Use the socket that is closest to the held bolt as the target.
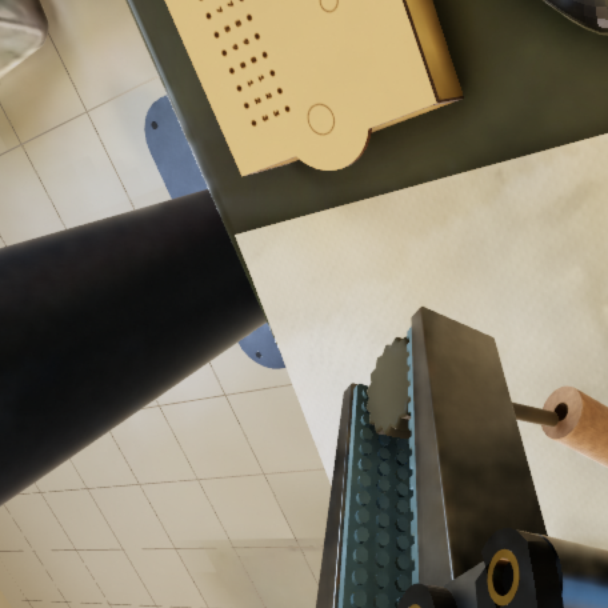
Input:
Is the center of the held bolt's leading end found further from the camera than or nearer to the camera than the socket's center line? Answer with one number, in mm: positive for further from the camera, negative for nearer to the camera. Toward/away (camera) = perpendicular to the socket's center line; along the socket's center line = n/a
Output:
-1.0

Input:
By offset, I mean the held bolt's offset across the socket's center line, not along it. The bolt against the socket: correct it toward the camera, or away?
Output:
away

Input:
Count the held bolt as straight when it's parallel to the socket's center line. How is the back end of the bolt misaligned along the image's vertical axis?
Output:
Tilted down

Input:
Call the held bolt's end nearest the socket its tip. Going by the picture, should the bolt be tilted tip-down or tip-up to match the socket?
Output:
tip-down

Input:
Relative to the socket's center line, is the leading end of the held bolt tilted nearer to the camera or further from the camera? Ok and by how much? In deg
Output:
further, 5.6 deg

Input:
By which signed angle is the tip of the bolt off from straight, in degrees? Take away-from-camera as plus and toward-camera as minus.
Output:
+5.6°

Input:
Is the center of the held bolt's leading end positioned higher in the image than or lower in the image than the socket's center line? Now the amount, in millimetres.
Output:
lower, 3.2 mm

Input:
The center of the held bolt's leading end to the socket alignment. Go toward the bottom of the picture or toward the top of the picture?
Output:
up

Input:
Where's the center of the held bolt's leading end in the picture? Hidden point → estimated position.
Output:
[553, 419]

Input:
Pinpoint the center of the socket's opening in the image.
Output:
[560, 411]

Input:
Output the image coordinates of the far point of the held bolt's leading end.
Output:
[548, 416]

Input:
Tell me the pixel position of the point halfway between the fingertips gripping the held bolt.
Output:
[417, 376]

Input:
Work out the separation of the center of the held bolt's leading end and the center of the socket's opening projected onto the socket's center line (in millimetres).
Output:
2.2 mm

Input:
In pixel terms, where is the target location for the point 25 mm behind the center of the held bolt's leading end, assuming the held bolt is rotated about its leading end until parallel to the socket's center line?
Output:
[495, 388]

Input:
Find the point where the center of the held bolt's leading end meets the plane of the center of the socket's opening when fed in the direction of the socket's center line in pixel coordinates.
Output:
[558, 422]

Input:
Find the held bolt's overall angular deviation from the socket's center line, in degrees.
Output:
12.1 deg
